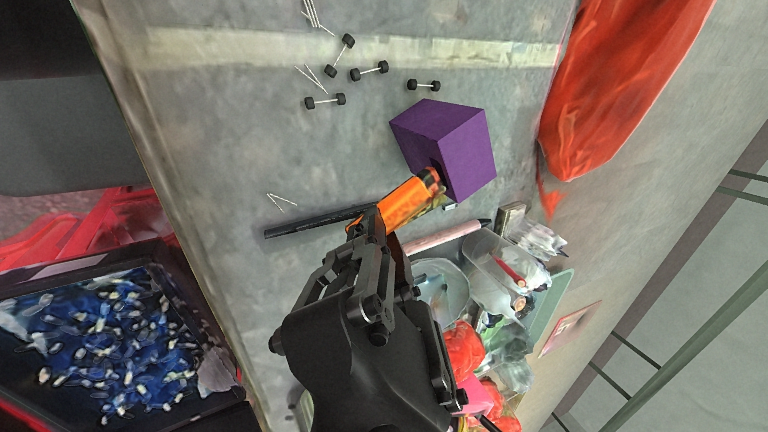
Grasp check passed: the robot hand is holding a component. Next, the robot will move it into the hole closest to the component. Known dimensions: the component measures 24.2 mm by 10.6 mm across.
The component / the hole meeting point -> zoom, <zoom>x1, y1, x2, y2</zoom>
<zoom>380, 140, 480, 240</zoom>
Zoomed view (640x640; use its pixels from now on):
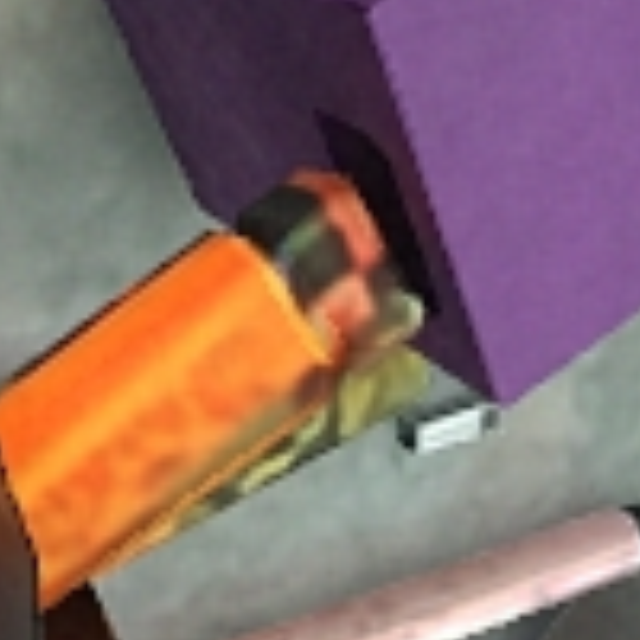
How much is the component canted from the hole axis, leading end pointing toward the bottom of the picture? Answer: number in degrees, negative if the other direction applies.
-1
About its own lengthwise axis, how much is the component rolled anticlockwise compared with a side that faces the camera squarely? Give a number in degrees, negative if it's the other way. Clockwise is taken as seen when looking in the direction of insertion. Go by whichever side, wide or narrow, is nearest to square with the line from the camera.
-20
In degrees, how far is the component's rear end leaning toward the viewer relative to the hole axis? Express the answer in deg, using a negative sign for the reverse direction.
-2
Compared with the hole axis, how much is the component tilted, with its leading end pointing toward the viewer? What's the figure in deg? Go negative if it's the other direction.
+2
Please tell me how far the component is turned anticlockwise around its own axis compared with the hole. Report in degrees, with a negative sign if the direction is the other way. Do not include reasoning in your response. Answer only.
+18
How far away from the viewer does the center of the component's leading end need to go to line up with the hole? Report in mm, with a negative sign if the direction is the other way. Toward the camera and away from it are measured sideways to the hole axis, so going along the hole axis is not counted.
+0.7
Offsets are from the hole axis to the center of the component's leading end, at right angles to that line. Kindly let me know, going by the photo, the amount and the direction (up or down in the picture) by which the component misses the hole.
Down, 1.8 mm
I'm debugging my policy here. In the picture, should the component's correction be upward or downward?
Upward
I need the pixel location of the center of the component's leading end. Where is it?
[374, 240]
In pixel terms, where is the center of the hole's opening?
[380, 218]
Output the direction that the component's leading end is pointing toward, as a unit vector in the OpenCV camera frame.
[0.80, -0.60, 0.04]
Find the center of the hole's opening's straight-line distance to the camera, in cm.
20.6 cm
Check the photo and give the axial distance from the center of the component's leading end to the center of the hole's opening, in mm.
2.5
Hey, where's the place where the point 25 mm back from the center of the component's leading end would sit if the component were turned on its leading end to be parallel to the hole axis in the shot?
[208, 358]
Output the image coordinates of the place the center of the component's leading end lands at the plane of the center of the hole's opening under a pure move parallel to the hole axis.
[390, 229]
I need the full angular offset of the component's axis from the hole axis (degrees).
3
